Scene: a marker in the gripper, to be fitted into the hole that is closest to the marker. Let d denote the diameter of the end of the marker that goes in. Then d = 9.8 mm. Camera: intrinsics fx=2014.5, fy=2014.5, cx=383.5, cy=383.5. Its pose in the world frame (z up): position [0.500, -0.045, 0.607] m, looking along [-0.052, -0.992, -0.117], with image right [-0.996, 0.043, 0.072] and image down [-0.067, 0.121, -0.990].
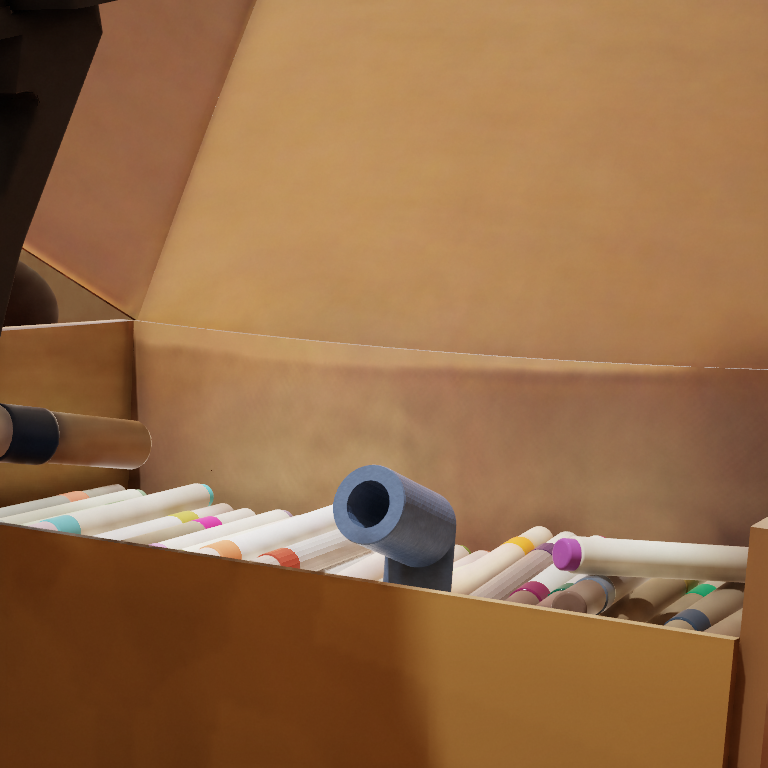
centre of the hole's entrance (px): (368, 504)
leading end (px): (135, 445)
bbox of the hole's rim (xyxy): [346, 480, 389, 527]
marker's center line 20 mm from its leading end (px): (63, 438)
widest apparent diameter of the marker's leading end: 49 px
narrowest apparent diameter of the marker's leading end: 35 px
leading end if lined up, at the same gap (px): (162, 407)
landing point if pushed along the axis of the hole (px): (345, 535)

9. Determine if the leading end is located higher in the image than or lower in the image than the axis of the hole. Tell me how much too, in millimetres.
8.9 mm lower

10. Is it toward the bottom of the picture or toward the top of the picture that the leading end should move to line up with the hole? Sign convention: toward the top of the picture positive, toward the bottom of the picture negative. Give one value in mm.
8.9

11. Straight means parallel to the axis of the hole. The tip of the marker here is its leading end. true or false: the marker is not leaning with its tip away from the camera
true

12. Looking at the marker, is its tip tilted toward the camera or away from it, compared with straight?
toward

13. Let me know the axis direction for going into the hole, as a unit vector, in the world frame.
[-0.53, -0.78, -0.33]

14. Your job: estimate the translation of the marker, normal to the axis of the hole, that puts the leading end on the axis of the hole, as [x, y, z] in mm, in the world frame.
[-4.7, -0.2, 7.9]

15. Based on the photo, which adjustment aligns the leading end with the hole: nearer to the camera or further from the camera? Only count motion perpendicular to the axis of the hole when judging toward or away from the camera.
nearer

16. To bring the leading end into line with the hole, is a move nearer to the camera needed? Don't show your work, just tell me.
yes
